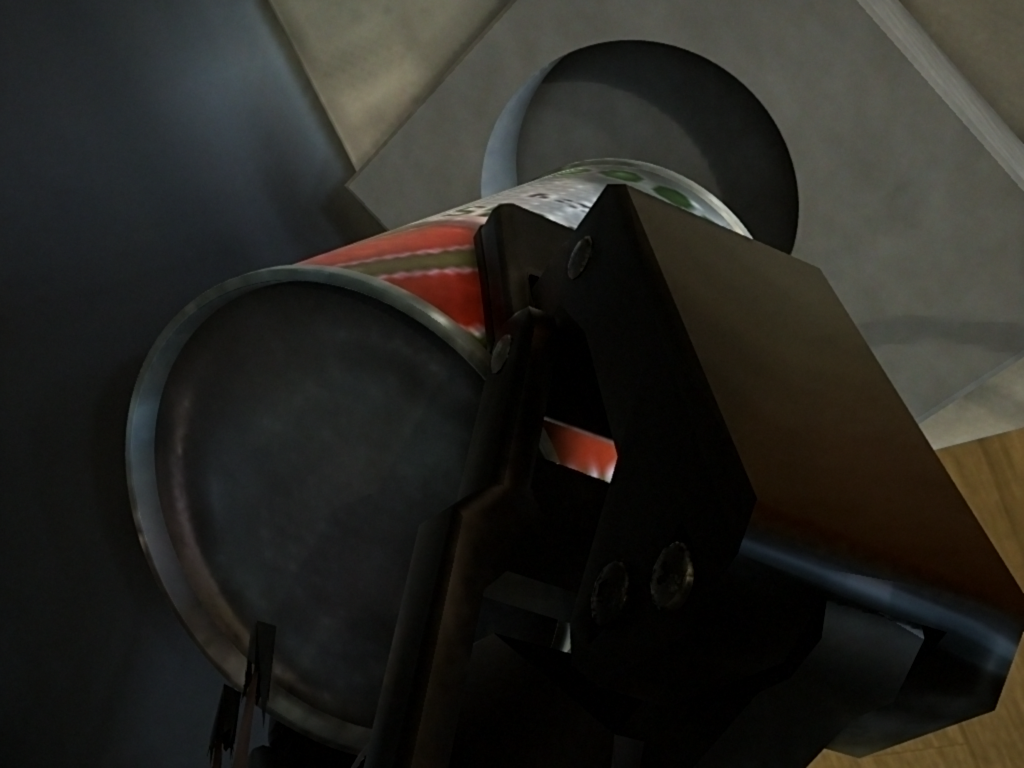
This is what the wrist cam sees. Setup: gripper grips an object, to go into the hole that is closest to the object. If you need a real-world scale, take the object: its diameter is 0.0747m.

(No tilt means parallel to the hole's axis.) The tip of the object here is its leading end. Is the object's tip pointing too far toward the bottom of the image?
Yes
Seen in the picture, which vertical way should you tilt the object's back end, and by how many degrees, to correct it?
Down, 7°
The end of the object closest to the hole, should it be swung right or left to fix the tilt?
It should be swung left.
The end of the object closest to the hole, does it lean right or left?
It leans right.
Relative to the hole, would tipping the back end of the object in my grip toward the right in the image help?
Yes
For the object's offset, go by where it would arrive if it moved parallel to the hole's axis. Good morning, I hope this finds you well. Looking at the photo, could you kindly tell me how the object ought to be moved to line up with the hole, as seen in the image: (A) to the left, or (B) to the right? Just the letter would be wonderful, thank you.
A
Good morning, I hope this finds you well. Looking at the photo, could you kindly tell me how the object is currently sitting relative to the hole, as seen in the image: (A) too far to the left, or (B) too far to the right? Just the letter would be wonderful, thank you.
B
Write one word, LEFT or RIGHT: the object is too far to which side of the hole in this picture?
RIGHT
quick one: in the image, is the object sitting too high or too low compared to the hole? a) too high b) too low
b
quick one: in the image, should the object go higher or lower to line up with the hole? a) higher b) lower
a
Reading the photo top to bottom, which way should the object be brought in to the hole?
Toward the top
